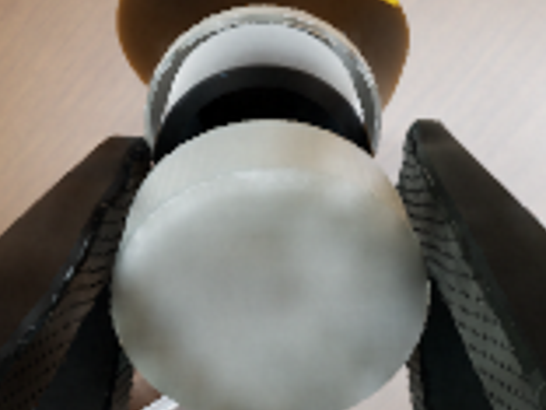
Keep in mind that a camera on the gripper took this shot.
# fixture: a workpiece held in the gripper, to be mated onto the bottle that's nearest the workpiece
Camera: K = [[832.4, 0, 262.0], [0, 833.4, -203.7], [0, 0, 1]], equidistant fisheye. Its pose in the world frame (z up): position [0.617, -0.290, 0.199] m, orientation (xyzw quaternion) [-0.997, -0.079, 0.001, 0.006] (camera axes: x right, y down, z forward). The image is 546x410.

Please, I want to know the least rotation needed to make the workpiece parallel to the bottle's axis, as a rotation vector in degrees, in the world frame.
[5, 0, 0]
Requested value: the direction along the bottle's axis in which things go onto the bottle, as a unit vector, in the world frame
[0.00, 0.00, -1.00]
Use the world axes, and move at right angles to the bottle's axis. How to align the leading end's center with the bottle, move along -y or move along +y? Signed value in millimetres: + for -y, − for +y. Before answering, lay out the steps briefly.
Move right ≈ -0.5 mm, along [0.99, 0.16, 0.00]
Move to the far side ≈ -7.2 mm, along [0.16, -0.99, 0.00]
y: -0.5 × 0.16 + -7.2 × -0.99 = 7.0 mm
=> -7.0
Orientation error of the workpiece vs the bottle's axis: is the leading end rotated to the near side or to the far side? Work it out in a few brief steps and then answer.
Leading end at (267, 250)
10 mm back along its center line: (269, 293)
If it were straight, that would be at (268, 300)
The difference has a component of 6.4 px to the near side
At about 8.18 px/mm, that's 6.4 / 8.18 = 0.8 mm
Its back end leans asin(0.8 / 10) = 5° that way, so its leading end points to the far side
=> far side
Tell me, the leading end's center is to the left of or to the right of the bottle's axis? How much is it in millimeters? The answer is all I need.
right, 0.5 mm
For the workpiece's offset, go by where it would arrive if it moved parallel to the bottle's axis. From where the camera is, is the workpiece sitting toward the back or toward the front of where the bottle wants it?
back
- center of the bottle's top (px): (262, 167)
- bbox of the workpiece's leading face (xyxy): [125, 119, 409, 364]
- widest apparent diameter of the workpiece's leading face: 284 px
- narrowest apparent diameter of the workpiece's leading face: 243 px
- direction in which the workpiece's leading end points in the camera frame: [-0.01, 0.09, 1.00]
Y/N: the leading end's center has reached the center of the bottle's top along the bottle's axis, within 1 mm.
no
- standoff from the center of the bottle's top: 6.5 mm
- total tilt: 5°
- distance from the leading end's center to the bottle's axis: 7.2 mm
